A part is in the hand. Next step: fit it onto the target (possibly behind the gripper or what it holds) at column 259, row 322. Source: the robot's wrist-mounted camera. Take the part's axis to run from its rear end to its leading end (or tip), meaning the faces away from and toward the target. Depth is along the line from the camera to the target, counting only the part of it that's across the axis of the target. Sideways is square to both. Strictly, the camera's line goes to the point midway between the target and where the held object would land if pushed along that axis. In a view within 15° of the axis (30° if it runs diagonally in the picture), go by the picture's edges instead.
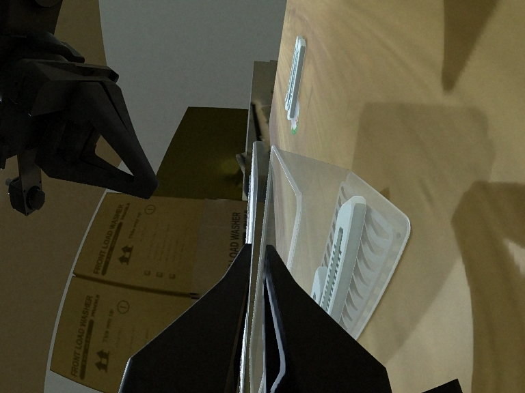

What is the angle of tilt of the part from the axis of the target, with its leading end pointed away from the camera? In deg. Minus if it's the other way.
-1.3
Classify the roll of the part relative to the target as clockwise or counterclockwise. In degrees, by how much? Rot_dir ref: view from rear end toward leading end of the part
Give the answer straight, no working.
Counterclockwise, 1.5 degrees
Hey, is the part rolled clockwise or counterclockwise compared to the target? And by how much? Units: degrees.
Counterclockwise, 1.5 degrees
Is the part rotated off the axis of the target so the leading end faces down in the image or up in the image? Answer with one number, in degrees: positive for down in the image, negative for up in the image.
0.6
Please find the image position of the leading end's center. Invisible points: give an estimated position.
[253, 315]
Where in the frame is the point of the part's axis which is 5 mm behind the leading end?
[248, 314]
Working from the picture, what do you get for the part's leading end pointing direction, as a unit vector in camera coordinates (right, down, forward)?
[1.00, 0.06, 0.06]
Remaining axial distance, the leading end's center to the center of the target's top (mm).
4.6 mm
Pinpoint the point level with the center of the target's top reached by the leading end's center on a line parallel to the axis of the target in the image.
[258, 315]
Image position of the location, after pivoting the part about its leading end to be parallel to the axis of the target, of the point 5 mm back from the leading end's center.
[248, 314]
